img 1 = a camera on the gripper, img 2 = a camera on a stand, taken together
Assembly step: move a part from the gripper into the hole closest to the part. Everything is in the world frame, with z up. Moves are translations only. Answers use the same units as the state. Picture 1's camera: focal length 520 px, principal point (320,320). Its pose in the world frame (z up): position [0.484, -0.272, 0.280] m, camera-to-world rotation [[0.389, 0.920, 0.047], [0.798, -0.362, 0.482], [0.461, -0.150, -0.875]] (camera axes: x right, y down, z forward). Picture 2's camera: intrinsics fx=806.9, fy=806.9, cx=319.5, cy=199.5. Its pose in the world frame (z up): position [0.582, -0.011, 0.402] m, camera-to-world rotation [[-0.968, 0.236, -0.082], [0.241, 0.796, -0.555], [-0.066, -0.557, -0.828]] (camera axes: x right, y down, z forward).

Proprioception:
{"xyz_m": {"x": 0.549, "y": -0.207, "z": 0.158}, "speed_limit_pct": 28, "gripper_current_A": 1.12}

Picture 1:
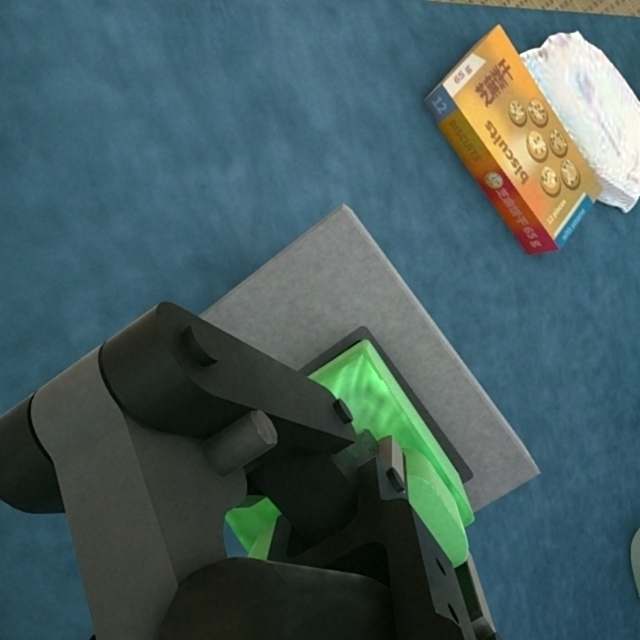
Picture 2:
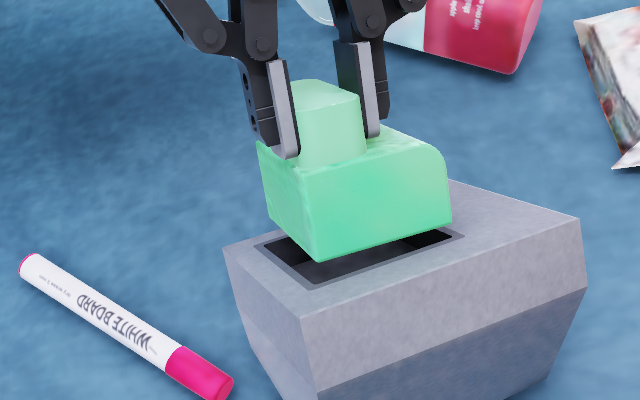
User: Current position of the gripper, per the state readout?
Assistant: {"x": 0.549, "y": -0.207, "z": 0.158}
